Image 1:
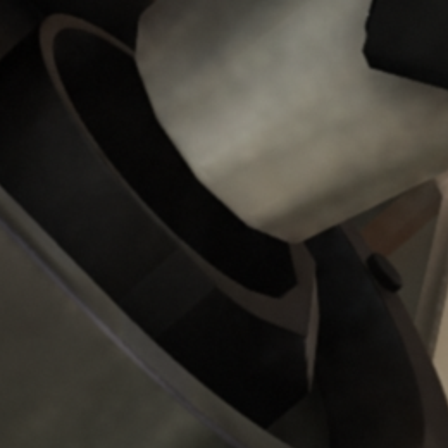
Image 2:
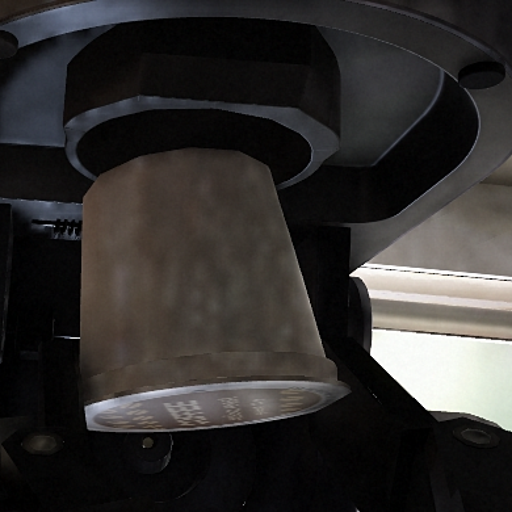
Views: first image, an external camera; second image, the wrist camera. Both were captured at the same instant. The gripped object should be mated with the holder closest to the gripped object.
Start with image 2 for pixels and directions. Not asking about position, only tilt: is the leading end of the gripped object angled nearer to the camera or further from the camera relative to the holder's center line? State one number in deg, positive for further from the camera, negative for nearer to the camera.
+2

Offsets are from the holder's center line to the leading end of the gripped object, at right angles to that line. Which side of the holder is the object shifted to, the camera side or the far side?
The camera side, 1.8 mm.

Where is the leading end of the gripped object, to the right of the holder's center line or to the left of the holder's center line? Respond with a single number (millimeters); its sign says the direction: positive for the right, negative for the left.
-2.7

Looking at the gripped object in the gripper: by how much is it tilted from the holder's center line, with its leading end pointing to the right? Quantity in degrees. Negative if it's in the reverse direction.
-9

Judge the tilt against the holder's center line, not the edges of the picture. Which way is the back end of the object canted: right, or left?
It's canted right.
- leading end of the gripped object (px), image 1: (226, 127)
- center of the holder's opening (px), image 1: (174, 163)
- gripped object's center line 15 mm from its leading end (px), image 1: (314, 65)
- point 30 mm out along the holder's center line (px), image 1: (345, 16)
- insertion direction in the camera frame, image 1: [-0.72, 0.62, 0.30]
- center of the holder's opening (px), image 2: (191, 156)
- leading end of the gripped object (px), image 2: (176, 188)
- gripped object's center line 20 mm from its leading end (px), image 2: (188, 284)
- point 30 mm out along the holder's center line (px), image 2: (186, 300)
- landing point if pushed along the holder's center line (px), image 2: (177, 152)
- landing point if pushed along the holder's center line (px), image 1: (184, 163)

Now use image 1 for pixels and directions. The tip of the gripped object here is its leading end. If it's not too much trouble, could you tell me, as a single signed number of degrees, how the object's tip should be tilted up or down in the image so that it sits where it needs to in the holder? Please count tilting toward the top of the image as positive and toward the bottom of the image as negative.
-5°

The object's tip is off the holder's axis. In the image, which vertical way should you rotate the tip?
Down
